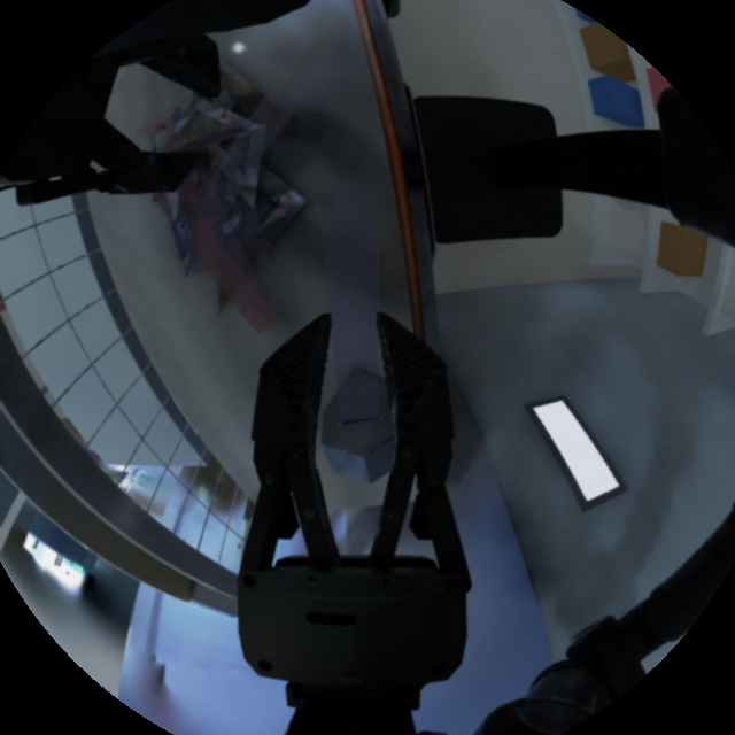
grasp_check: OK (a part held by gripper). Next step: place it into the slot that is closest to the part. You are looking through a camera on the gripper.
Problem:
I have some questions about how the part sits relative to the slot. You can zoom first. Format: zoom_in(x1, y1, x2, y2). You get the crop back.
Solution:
zoom_in(270, 280, 450, 460)
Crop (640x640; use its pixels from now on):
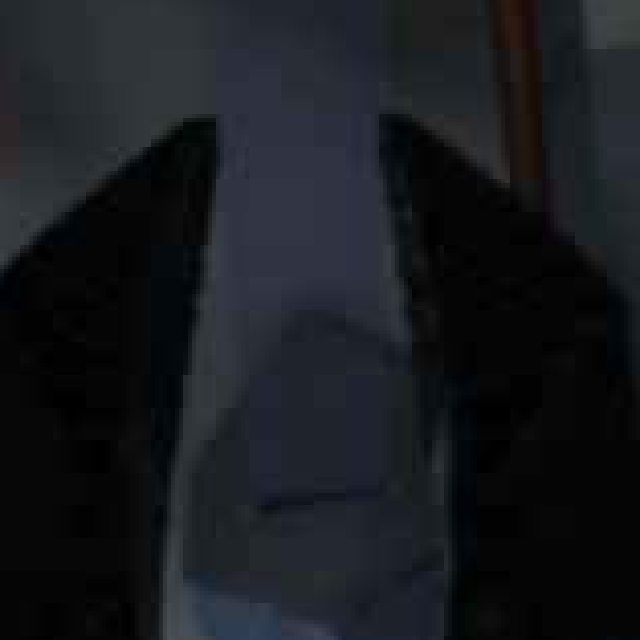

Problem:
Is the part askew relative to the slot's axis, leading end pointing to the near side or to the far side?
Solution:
far side

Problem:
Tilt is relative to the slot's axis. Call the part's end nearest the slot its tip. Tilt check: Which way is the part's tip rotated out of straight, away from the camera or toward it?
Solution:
The tip is rotated 5° away from the camera.

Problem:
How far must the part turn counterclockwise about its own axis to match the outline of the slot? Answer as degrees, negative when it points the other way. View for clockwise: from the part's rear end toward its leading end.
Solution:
+1

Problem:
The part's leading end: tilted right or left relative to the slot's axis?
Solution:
left

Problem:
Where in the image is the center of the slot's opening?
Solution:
[320, 498]

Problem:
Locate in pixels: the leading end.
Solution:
[316, 491]

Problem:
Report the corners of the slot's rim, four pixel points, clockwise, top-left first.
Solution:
[254, 503], [385, 482], [387, 491], [254, 513]

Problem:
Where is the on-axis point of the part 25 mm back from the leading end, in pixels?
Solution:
[312, 409]

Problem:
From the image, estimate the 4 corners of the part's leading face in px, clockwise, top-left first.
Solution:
[252, 491], [380, 485], [380, 490], [252, 497]

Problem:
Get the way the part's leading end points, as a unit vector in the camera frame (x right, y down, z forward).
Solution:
[0.01, 0.78, 0.62]

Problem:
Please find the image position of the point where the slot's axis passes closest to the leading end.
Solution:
[318, 489]

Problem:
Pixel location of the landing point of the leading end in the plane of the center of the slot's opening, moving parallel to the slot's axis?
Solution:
[318, 499]
